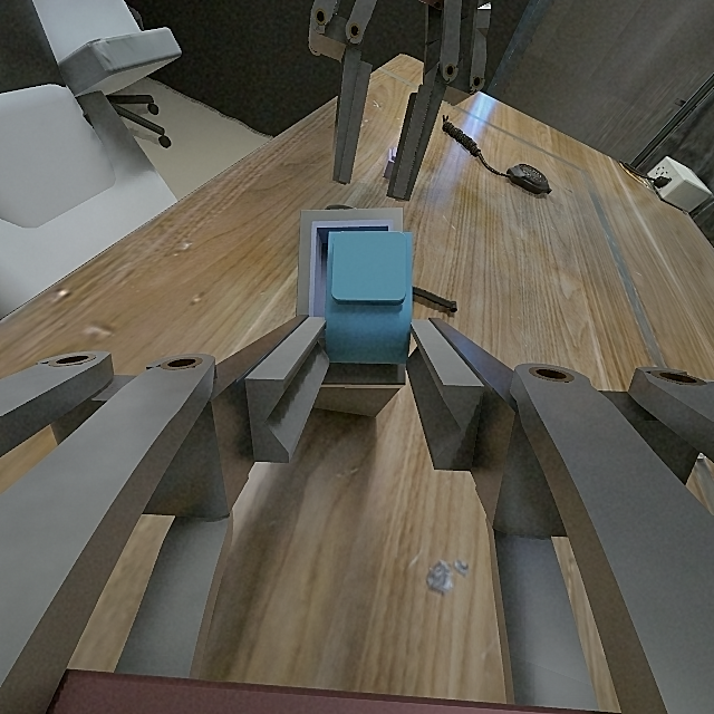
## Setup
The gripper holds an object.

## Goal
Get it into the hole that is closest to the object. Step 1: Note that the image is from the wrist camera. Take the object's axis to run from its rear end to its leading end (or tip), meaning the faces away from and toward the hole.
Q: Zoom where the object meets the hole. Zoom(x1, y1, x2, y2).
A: zoom(300, 200, 580, 480)
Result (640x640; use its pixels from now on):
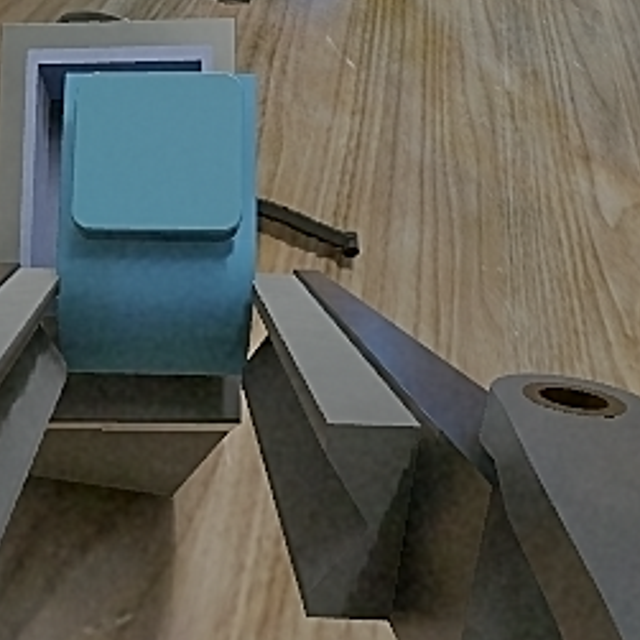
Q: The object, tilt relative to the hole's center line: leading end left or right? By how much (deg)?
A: 1° left
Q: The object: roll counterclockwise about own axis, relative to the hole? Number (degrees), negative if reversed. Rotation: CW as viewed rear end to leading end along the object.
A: -1
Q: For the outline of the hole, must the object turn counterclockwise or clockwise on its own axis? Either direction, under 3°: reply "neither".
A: neither
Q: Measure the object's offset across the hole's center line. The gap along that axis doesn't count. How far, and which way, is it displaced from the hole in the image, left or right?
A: 5.6 mm right
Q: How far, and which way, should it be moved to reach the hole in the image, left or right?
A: 5.6 mm left
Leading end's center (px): (157, 248)
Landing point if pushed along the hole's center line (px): (158, 257)
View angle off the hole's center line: 24°
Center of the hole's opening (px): (117, 177)
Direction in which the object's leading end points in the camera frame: [0.04, 0.17, 0.98]
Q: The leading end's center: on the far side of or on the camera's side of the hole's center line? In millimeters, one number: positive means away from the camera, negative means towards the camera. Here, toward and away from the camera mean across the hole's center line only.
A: -17.7
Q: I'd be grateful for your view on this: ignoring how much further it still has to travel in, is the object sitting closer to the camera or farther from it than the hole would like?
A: closer
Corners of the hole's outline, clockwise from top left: (37, 64), (202, 59), (203, 298), (29, 299)
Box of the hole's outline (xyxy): [29, 59, 203, 299]
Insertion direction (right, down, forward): [0.06, 0.15, 0.99]
